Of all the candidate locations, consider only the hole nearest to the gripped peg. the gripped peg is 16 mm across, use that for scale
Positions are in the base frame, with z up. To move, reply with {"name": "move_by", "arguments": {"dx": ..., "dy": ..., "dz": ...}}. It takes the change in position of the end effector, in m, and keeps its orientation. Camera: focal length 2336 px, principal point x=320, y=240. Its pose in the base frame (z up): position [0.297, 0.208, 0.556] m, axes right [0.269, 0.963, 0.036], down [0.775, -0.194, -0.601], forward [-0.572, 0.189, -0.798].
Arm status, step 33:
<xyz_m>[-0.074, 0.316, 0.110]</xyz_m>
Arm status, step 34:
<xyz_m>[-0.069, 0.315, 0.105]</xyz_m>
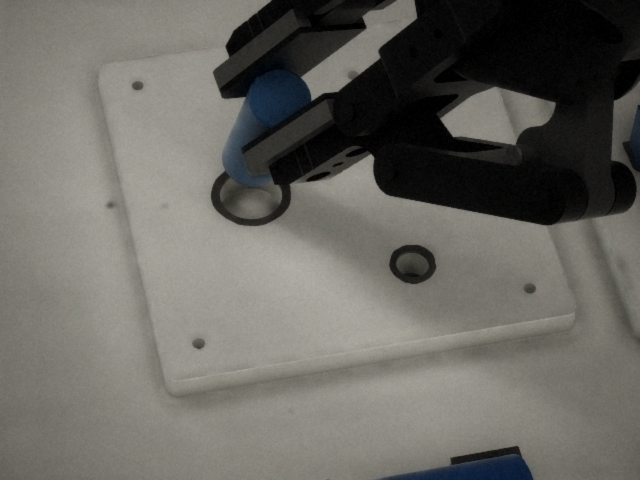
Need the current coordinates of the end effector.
[-0.069, 0.315, 0.105]
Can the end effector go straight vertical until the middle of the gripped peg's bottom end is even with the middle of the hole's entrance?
{"name": "move_by", "arguments": {"dx": 0.000, "dy": 0.000, "dz": -0.016}}
